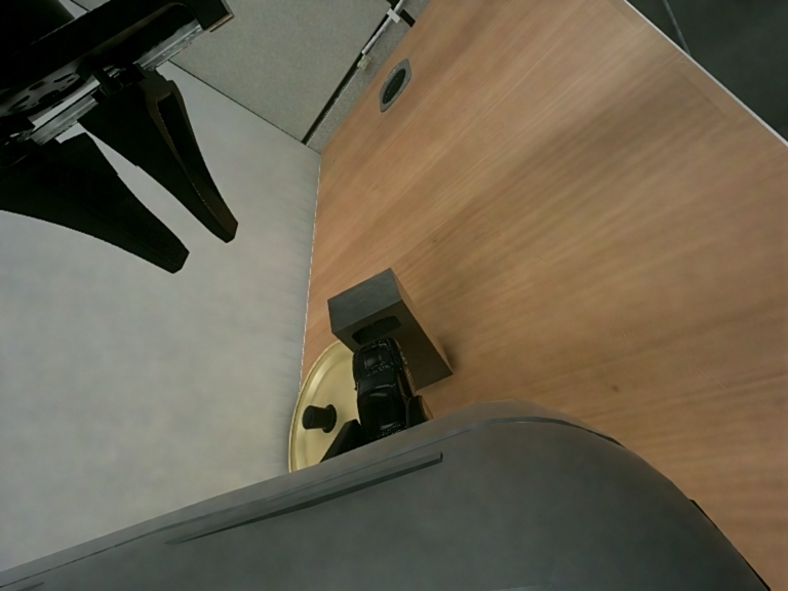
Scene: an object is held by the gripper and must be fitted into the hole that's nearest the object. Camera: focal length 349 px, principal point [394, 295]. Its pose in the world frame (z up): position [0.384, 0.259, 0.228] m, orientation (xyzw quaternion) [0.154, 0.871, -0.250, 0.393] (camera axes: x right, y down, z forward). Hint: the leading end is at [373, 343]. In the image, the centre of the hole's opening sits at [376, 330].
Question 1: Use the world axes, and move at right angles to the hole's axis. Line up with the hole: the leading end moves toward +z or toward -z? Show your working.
Move to the right ≈ 3.4 mm, along [-0.68, -0.17, -0.71]
Move away from the viewer ≈ 0.1 mm, along [0.69, 0.17, -0.71]
z: 3.4 × -0.71 + 0.1 × -0.71 = -2.5 mm
Answer: -z

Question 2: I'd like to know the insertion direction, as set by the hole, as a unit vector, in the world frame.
[0.24, -0.97, 0.00]

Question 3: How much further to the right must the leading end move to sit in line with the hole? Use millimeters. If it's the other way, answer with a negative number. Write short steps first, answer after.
Leading end at [373, 343], hole at [376, 330]
Gap along the axis ≈ 8.9 mm
Pushed straight in, it lands at [370, 331]
Its miss has a component of 6.0 px to the left
Scale that way ≈ 1.76 px/mm
Offset = 6.0 / 1.76 = 3.4 mm
Answer: 3.4

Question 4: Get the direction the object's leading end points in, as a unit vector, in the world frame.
[0.15, -0.98, 0.11]

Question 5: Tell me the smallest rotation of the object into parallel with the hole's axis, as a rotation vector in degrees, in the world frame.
[6, 2, 5]

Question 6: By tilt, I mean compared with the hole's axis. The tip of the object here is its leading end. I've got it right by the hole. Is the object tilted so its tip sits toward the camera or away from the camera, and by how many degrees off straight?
Tip toward the camera, 8°

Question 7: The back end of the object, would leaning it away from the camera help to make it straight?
No
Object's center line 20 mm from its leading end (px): [381, 376]
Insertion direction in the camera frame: [-0.23, -0.69, 0.69]
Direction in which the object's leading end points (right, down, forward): [-0.25, -0.78, 0.58]
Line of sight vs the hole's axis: 51°
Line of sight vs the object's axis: 61°
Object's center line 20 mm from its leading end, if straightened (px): [380, 374]
